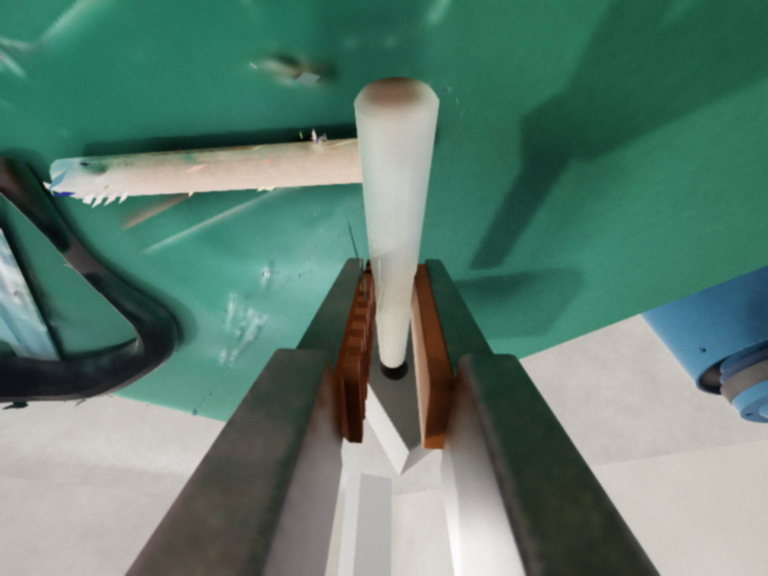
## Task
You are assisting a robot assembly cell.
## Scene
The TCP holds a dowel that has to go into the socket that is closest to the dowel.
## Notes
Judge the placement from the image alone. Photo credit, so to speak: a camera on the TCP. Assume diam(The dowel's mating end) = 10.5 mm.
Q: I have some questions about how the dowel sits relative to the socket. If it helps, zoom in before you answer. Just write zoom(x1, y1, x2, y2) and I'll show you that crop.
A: zoom(320, 280, 450, 410)
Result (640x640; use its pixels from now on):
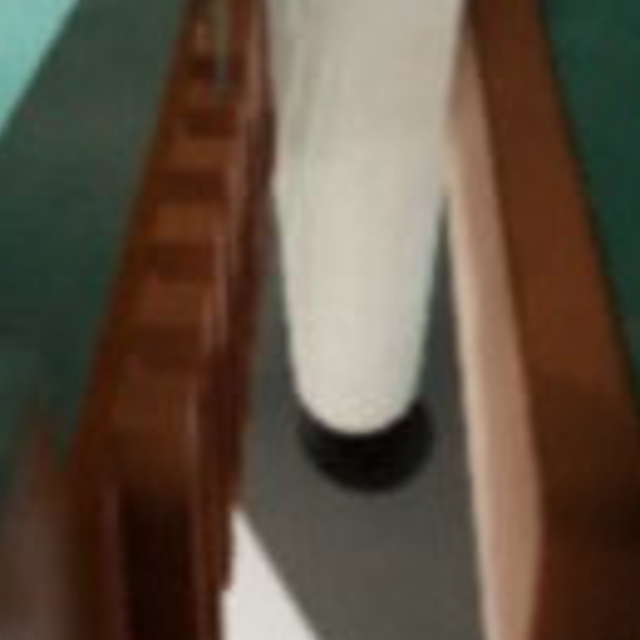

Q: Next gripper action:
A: Tilt the dowel's back end 12° to the far side, pivoting on its leading end. Shift the dowel 1.6 mm right. Then guide it straight in.

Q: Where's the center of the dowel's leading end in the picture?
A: [356, 374]

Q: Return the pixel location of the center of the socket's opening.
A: [367, 430]

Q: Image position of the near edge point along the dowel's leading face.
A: [348, 436]

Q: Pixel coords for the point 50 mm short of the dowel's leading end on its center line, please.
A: [361, 71]

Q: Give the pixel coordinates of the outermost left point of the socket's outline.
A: [305, 421]

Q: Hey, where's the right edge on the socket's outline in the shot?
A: [429, 439]

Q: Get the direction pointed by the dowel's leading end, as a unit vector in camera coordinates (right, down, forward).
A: [0.02, 0.54, 0.84]

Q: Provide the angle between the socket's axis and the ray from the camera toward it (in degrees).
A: 28°

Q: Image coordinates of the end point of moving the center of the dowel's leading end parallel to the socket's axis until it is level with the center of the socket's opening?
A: [350, 427]
